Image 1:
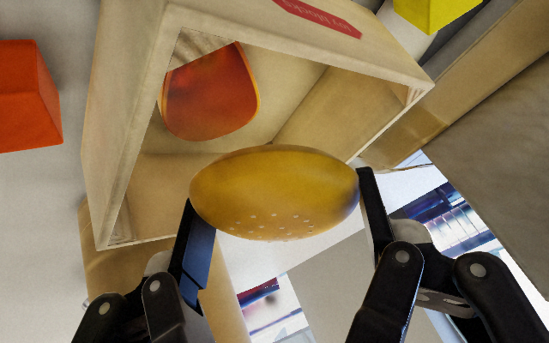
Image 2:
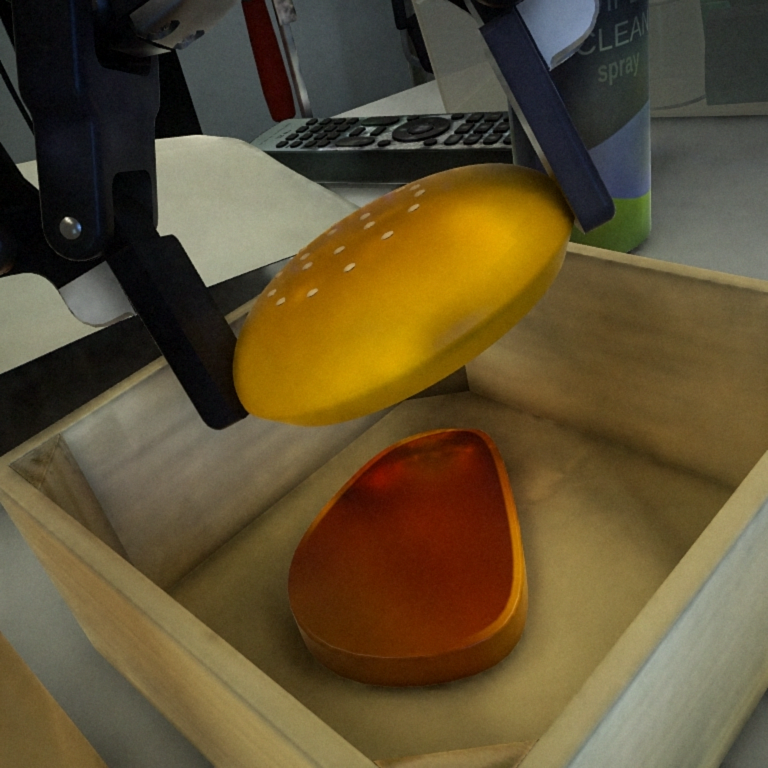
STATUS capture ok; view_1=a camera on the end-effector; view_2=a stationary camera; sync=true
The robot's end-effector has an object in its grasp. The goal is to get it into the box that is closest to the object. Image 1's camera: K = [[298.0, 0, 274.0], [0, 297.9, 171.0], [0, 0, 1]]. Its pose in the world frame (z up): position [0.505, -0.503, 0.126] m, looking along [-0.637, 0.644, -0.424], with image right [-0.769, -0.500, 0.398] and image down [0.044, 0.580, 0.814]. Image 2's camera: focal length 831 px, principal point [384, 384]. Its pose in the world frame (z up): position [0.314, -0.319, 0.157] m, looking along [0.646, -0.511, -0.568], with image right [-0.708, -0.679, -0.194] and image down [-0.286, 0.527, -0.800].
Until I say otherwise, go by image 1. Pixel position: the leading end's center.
[274, 186]
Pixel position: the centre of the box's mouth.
[265, 168]
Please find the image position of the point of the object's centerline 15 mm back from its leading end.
[276, 217]
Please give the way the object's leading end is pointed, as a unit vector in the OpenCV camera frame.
[-0.05, -0.85, 0.52]
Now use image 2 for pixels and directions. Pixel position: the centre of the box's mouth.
[418, 393]
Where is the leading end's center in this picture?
[407, 317]
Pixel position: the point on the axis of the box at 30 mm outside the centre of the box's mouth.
[390, 259]
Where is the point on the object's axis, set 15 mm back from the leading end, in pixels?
[368, 253]
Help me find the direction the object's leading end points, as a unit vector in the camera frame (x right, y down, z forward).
[0.51, 0.77, 0.39]
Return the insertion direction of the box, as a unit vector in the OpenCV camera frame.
[0.19, 0.80, 0.57]
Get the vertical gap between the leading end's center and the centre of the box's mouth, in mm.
13.7
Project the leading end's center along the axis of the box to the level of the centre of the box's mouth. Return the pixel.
[419, 373]
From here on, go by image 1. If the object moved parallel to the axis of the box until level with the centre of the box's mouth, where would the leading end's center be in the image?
[263, 162]
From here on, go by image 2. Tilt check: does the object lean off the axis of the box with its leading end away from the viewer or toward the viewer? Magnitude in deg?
10 degrees toward
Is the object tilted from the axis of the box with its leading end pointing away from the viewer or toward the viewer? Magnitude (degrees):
10 degrees toward
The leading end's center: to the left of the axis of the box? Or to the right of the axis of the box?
Right
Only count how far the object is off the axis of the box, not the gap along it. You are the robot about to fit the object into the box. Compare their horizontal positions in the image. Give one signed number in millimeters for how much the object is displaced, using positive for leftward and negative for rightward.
-1.0 mm
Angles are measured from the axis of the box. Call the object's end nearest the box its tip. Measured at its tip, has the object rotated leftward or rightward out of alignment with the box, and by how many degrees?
Rightward, 19°
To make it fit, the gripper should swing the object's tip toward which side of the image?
Left
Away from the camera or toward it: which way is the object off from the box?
away
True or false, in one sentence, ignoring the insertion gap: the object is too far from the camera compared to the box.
True, it is too far from the camera.
